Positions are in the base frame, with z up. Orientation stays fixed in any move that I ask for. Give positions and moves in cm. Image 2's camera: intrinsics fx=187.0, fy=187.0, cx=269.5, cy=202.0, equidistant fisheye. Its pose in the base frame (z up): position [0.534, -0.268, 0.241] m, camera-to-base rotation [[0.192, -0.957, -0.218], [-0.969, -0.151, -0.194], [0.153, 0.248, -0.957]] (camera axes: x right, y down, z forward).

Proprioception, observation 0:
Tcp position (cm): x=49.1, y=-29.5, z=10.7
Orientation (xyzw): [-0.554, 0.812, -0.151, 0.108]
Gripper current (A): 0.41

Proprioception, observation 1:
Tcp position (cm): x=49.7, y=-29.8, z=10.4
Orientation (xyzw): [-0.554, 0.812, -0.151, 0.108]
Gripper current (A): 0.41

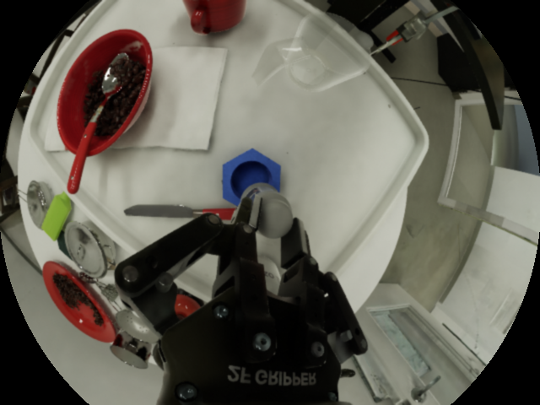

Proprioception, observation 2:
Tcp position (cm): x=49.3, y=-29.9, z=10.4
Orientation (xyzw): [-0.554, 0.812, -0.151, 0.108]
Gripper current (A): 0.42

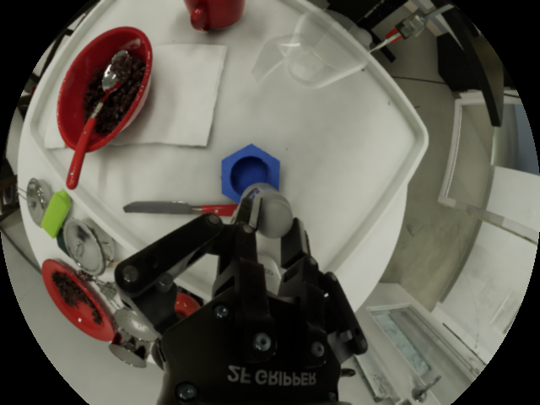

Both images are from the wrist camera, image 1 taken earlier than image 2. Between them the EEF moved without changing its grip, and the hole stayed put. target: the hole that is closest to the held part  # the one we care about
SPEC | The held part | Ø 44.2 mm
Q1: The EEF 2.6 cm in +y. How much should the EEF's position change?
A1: x=0.0, y=2.6, z=0.0
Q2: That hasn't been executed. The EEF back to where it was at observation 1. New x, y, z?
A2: x=49.7, y=-29.8, z=10.4
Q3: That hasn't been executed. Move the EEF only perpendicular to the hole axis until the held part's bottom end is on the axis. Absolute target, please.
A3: x=51.8, y=-28.4, z=10.4
